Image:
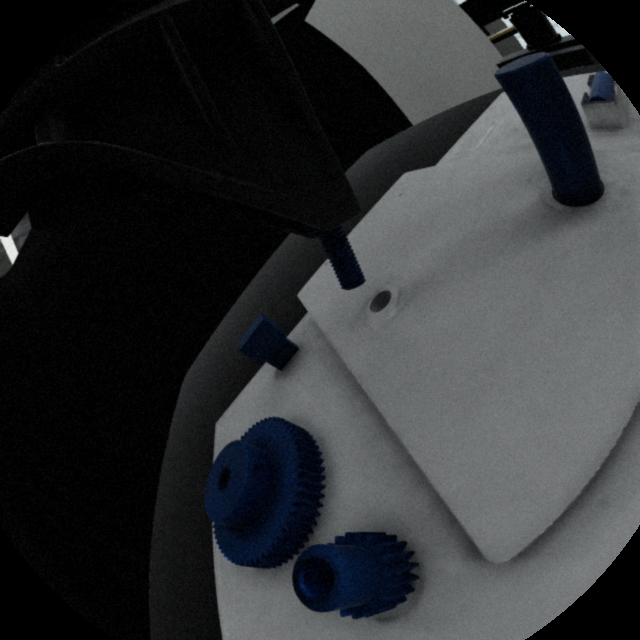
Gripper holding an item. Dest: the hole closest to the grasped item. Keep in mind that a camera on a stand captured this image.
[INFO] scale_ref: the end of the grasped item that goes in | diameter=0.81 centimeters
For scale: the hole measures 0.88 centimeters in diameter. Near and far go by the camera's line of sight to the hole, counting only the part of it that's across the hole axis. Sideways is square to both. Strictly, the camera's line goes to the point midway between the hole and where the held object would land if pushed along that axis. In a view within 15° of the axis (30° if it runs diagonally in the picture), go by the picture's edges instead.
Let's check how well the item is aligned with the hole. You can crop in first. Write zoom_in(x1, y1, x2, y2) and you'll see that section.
zoom_in(290, 210, 420, 340)
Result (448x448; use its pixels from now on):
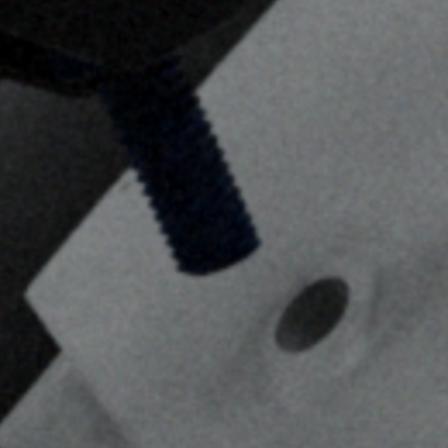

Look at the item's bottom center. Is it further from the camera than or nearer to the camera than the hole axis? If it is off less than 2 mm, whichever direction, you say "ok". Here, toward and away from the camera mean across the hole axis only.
ok
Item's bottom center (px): x=220, y=256
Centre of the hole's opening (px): x=310, y=313
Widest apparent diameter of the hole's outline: 92 px
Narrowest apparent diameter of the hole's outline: 49 px
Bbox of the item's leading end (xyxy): [179, 236, 261, 278]
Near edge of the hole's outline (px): x=329, y=331
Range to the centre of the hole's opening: 8.8 cm
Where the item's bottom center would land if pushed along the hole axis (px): x=295, y=327
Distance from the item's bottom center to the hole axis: 2.0 mm
